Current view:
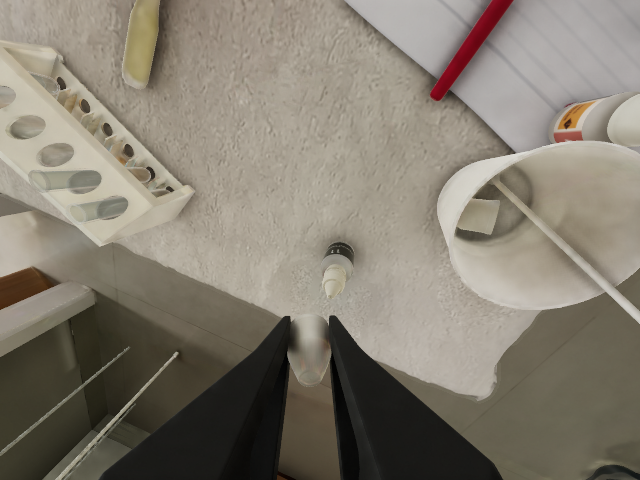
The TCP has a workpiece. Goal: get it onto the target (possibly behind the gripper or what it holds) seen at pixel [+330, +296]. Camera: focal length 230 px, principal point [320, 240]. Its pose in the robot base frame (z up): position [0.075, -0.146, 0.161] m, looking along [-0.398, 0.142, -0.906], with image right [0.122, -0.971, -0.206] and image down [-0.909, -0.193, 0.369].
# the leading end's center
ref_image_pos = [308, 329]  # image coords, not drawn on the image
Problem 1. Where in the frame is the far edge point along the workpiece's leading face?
[304, 344]
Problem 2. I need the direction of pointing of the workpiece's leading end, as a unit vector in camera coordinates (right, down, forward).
[-0.06, -0.37, 0.93]
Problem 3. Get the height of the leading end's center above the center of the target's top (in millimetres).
20.6 mm
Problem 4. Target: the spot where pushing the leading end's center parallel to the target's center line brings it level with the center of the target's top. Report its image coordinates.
[318, 302]
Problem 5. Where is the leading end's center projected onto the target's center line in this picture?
[323, 323]
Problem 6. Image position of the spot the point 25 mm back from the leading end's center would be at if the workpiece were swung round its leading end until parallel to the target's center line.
[292, 377]
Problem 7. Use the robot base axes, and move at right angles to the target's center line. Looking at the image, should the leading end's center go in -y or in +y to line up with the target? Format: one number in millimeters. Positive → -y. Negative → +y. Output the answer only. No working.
6.2
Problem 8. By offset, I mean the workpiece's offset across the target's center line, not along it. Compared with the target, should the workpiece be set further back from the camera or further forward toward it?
Further forward
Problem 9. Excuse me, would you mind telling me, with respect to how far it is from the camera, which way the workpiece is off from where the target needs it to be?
Too far from the camera
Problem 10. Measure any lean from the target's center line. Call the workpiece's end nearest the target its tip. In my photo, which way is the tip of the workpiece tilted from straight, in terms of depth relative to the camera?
Away from the camera
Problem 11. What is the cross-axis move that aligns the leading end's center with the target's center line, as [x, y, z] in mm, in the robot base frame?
[5.9, -6.2, 0.0]
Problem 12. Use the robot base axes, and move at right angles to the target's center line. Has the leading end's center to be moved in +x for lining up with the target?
yes
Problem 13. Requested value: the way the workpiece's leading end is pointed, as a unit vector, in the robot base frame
[-0.04, 0.26, -0.96]
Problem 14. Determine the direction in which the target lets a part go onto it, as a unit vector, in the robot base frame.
[0.00, 0.00, -1.00]
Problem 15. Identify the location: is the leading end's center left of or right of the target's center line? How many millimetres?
left, 5.4 mm
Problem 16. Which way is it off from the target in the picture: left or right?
Left
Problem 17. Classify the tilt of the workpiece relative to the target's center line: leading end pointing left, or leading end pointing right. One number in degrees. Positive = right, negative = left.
-15
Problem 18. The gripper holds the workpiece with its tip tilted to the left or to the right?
The tip is tilted to the left.
